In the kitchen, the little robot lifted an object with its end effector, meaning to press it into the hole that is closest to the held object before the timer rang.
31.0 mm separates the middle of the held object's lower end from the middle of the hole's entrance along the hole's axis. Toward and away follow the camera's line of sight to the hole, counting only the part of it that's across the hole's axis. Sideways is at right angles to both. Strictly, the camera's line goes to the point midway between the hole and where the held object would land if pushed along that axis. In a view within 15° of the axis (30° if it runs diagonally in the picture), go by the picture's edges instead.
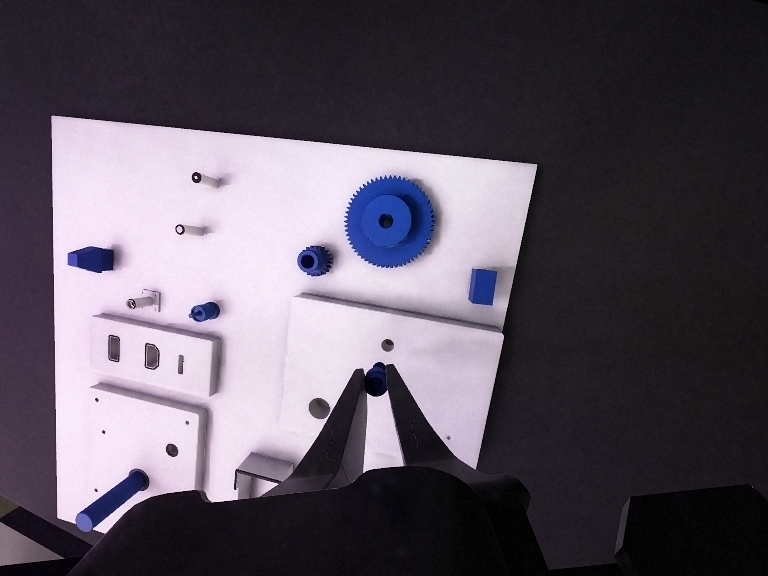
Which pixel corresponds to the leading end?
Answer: [379, 368]
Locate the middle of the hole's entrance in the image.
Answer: [387, 345]
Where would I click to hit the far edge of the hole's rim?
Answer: [385, 351]
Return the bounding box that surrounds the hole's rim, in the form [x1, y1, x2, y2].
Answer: [381, 339, 394, 351]
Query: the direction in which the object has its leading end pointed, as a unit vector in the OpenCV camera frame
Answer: [0.04, 0.02, 1.00]
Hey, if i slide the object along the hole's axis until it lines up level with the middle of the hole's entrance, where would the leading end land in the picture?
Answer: [386, 350]
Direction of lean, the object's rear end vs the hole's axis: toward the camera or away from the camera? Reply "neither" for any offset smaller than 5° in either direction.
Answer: Toward
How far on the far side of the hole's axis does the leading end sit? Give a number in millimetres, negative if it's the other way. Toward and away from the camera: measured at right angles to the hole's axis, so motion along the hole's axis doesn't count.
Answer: +4.0
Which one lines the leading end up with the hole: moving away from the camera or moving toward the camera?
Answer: Toward
